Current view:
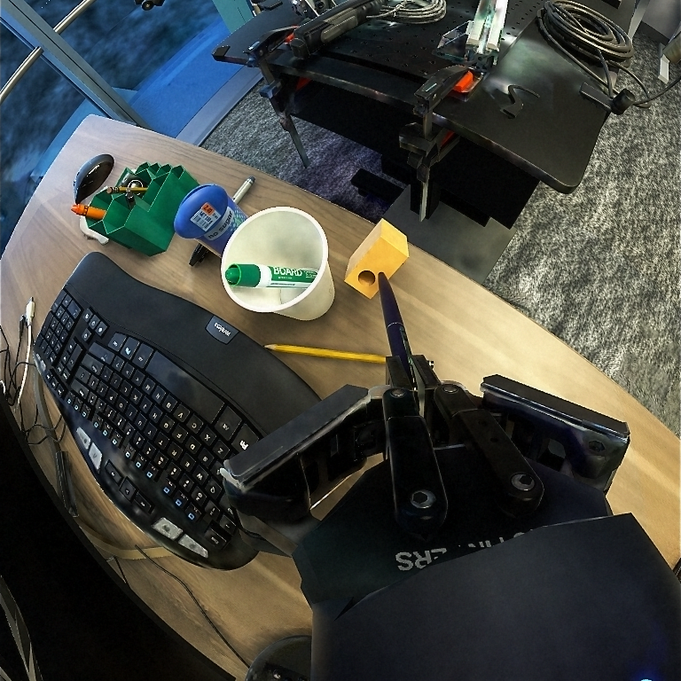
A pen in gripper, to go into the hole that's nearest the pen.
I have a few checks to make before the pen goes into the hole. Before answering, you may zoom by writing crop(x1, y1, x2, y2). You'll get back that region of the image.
crop(350, 220, 450, 320)
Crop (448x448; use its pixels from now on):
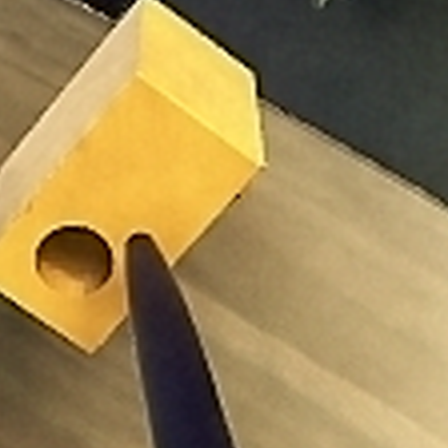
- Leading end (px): (140, 245)
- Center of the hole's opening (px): (74, 261)
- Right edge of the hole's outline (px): (113, 265)
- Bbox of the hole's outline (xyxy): [34, 225, 113, 296]
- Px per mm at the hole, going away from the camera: 5.1
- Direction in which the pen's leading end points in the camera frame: [-0.02, -0.61, 0.80]
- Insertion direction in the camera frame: [0.13, -0.59, 0.80]
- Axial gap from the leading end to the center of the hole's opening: 8.1 mm
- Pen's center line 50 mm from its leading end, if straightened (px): (129, 399)
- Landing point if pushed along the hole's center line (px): (141, 225)

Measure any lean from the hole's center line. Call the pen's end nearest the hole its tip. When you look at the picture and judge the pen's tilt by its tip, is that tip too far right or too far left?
The tip is too far left.

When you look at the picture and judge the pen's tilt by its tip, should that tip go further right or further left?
The tip should go further right.

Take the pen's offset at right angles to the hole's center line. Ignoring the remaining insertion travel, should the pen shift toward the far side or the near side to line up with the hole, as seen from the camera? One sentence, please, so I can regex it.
It should shift toward the far side.
